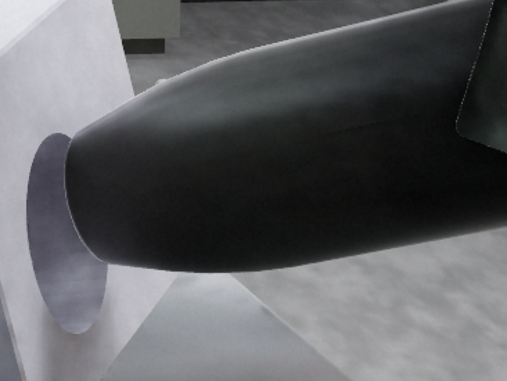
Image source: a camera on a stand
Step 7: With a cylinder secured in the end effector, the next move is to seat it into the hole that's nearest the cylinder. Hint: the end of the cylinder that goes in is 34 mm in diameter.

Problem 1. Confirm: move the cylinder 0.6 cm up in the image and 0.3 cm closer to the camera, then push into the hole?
No. That move goes the wrong way. Tilt the cylinder's tail end 5° down in the image and 3° farther from the camera, pivoting on its leading end. Move the cylinder 0.6 cm down in the image and 0.3 cm closer to the camera. Then push it straight in.

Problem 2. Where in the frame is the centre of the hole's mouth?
[68, 233]

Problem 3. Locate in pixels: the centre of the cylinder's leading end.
[92, 197]

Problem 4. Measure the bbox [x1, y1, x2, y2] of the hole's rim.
[26, 133, 107, 333]

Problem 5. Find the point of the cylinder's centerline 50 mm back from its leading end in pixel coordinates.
[342, 144]

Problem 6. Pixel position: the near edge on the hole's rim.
[26, 238]

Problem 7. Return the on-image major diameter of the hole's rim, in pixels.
202 px

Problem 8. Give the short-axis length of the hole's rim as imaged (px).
79 px

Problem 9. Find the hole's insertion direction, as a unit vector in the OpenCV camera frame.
[-0.91, 0.11, 0.40]

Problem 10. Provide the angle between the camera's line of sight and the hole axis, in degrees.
67°

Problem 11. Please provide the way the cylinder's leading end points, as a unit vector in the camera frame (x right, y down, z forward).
[-0.87, 0.19, 0.45]

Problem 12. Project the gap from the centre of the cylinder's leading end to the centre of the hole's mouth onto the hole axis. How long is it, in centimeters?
0.4 cm

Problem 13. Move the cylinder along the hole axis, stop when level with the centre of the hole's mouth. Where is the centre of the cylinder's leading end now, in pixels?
[71, 199]

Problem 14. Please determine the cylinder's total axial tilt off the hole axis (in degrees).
6°
